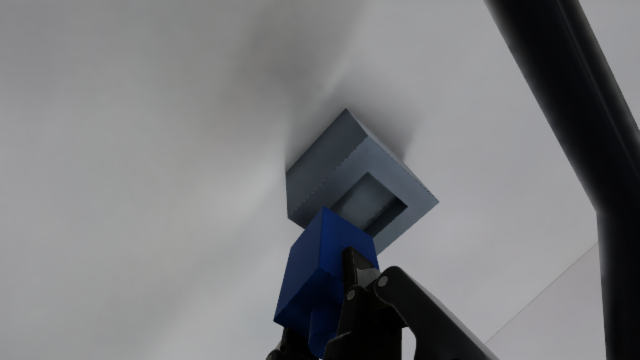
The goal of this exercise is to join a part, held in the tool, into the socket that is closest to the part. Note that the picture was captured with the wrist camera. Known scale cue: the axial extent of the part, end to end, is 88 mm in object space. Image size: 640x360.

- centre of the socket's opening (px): (365, 211)
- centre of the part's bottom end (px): (330, 242)
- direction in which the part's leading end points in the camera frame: [0.05, -0.36, 0.93]
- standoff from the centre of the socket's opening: 23.6 mm
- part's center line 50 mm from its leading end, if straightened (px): (344, 296)
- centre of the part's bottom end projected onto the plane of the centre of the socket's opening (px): (326, 224)
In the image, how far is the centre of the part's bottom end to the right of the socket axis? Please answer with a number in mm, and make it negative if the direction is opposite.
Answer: -33.8
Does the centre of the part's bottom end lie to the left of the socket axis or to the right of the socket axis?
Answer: left
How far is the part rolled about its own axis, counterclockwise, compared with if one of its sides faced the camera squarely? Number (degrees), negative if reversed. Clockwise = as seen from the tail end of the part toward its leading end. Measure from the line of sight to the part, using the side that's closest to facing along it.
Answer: -34
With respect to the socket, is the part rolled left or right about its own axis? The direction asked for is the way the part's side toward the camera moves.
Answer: left
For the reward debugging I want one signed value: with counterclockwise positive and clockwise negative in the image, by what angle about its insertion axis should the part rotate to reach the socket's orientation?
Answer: -8°
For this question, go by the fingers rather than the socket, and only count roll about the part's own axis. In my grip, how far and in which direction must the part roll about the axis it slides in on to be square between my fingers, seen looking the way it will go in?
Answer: 8° clockwise
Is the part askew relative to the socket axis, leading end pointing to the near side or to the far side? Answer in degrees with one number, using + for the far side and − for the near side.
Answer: 9
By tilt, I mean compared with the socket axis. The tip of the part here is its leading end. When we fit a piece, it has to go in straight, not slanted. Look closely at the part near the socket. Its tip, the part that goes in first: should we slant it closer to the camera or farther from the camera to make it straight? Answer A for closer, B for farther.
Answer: A
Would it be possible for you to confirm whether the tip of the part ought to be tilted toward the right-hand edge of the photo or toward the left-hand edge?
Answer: It ought to be tilted toward the left-hand edge.
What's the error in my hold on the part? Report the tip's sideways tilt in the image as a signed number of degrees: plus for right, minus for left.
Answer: 7°
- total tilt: 12 deg
